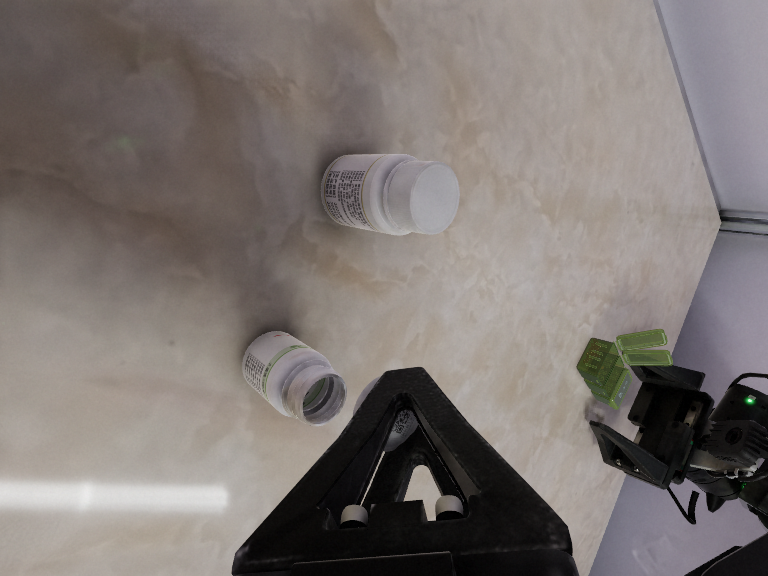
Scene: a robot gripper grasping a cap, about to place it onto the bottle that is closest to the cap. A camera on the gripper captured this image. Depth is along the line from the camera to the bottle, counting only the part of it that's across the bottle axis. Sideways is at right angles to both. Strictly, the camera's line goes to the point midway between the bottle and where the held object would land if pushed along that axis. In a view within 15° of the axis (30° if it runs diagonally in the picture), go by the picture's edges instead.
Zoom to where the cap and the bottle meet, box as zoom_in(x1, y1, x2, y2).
zoom_in(270, 310, 430, 470)
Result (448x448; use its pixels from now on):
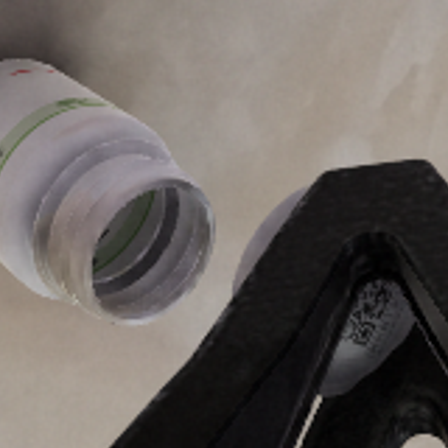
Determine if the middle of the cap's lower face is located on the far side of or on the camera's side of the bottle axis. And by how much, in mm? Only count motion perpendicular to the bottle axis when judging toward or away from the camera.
Far side, 7.5 mm
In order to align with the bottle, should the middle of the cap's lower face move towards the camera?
Yes
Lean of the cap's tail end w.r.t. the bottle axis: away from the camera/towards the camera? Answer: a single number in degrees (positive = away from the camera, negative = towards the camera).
4
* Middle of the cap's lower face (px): (305, 268)
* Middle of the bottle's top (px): (152, 253)
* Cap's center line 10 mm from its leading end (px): (356, 302)
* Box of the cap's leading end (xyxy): [229, 177, 374, 357]
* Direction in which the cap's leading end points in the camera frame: [-0.67, -0.26, 0.70]
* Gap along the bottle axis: 18.6 mm
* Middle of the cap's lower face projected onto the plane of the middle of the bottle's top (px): (225, 215)
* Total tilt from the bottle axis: 4°
